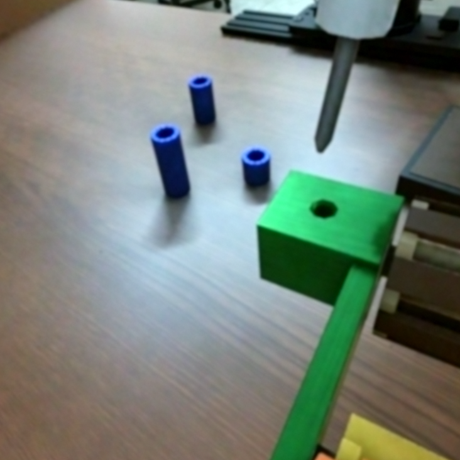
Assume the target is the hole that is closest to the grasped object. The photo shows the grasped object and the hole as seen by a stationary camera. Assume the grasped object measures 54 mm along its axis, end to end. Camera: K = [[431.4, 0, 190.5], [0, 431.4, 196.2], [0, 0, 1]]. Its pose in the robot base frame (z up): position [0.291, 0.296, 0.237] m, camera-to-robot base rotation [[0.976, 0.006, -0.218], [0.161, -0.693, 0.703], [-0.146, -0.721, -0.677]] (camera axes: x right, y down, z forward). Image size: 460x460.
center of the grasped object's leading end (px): x=319, y=152
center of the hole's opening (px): x=323, y=208
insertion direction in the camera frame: [0.15, 0.72, 0.68]
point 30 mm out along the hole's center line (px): x=330, y=127
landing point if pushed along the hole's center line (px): x=314, y=222
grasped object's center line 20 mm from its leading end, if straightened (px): x=324, y=81
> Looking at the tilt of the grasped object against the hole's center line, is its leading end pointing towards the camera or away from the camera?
towards
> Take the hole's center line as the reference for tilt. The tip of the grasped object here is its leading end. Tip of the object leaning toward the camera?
Yes
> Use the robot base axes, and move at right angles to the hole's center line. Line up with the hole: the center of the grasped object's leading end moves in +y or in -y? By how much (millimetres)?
5.6 mm +y
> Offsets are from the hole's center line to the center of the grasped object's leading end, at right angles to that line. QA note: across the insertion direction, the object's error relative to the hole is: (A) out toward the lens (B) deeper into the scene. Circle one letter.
A
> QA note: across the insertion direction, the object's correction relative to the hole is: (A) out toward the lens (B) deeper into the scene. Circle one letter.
B
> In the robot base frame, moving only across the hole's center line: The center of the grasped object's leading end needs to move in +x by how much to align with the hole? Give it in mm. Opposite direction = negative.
2.8
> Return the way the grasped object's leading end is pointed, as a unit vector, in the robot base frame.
[-0.15, -0.06, -0.99]
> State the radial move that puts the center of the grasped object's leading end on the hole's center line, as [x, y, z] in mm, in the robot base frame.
[2.8, 5.6, 0.0]
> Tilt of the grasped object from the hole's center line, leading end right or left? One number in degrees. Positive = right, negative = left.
-8
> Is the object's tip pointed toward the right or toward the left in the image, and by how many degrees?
Toward the left, 8°
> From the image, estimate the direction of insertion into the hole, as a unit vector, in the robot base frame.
[0.00, 0.00, -1.00]
